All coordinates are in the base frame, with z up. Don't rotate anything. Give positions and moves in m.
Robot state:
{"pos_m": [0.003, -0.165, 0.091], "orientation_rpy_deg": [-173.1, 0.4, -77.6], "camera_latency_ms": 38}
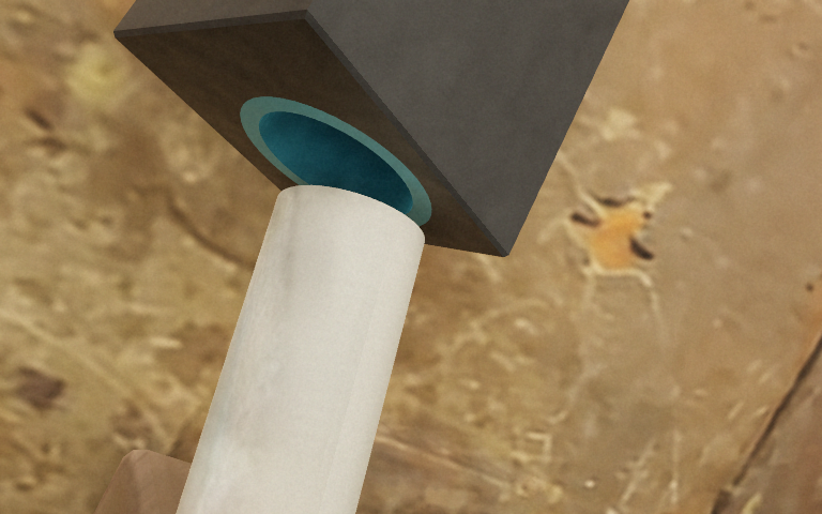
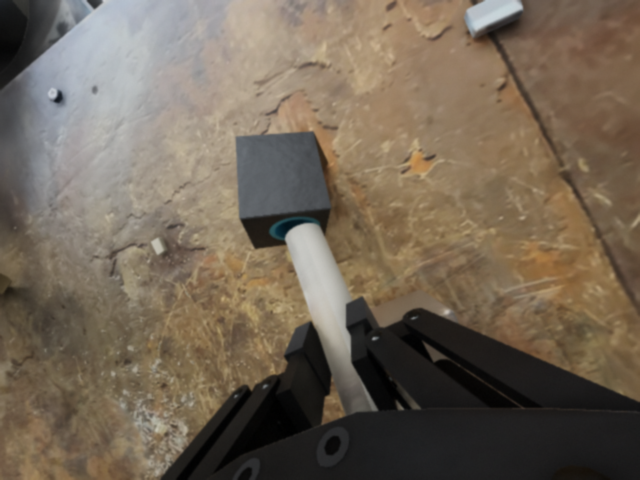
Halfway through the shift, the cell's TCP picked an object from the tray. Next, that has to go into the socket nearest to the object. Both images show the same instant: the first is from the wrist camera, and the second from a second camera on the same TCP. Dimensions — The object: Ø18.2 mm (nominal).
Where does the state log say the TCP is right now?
[0.003, -0.165, 0.091]
